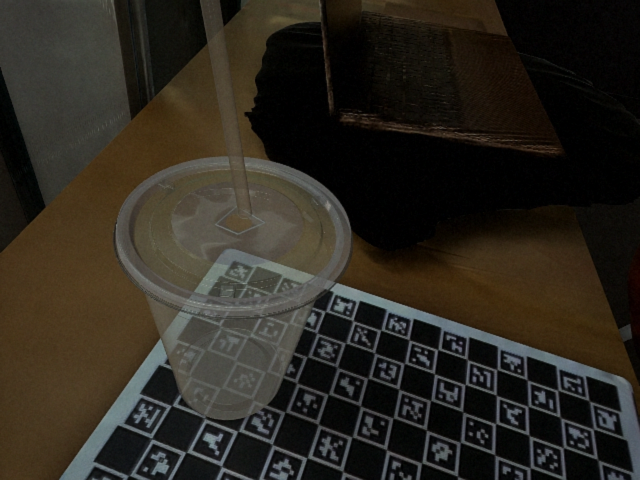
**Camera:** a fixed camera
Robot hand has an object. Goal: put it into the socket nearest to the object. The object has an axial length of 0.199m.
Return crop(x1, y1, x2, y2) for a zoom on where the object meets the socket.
crop(180, 140, 300, 260)
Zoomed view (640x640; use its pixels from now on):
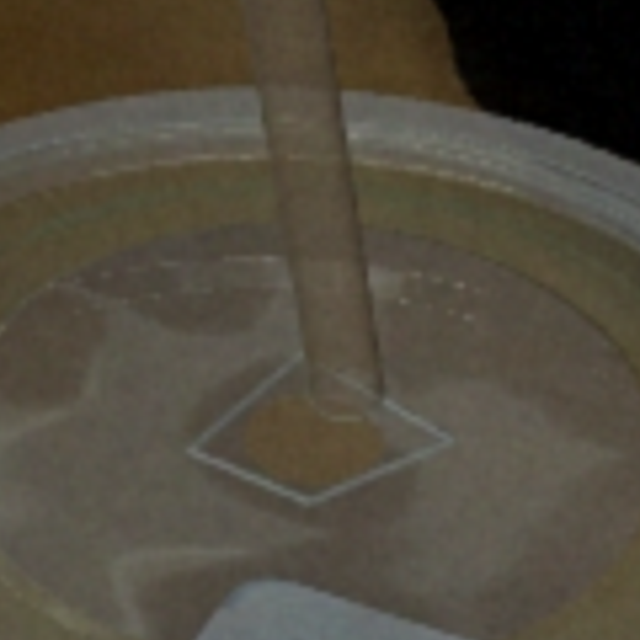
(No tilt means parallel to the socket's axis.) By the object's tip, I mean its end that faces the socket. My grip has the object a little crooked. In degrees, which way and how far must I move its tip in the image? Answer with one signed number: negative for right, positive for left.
8.4°
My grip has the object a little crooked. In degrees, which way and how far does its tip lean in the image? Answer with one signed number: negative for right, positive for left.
-8.4°
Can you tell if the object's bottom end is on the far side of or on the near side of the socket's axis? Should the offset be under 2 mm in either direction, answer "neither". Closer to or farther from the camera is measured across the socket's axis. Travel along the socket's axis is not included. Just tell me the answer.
neither
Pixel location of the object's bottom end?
x=349, y=396
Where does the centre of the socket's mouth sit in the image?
x=326, y=423
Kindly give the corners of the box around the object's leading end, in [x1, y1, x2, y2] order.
[312, 371, 386, 421]
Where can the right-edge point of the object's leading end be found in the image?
x=386, y=393
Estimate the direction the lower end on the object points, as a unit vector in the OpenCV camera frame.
[0.01, 0.70, 0.71]
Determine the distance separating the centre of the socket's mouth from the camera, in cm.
20.9 cm
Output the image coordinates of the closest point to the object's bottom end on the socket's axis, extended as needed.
x=326, y=402
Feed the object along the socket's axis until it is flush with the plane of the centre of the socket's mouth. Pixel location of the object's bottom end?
x=348, y=417
